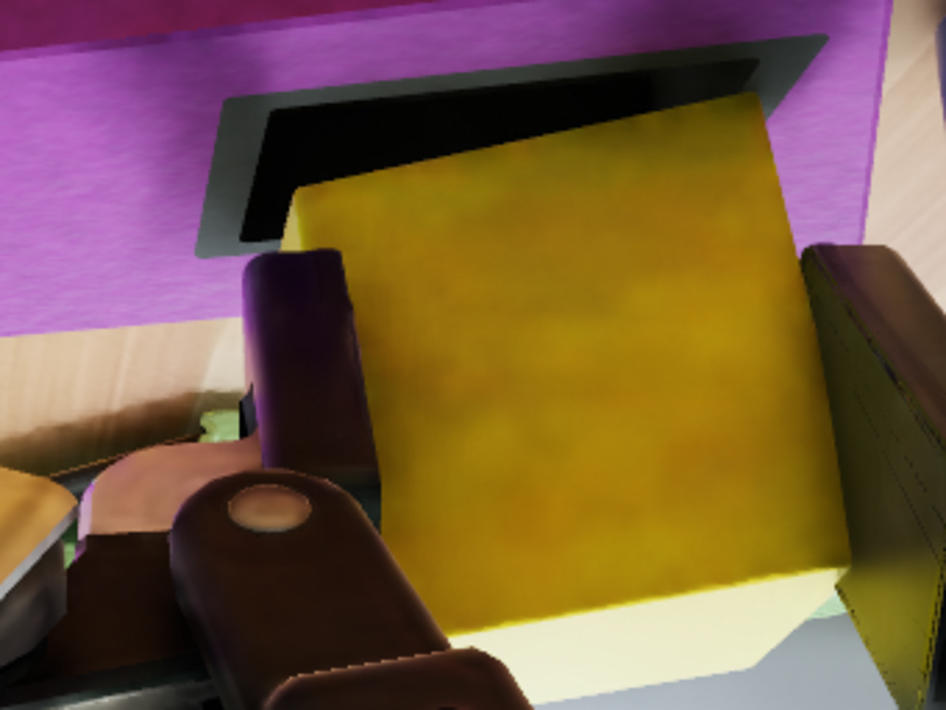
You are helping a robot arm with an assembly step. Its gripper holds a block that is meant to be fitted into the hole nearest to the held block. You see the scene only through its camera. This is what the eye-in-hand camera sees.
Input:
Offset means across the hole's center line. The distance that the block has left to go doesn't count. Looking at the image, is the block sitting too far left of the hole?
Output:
No

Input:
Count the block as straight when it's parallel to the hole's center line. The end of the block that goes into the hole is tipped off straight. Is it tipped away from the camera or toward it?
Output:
away

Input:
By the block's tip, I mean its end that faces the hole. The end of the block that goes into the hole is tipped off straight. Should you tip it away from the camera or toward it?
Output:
toward

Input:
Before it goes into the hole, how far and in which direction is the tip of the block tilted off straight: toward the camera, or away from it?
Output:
4° away from the camera

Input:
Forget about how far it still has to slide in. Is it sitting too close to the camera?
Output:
No

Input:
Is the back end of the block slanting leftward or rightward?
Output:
It slants rightward.
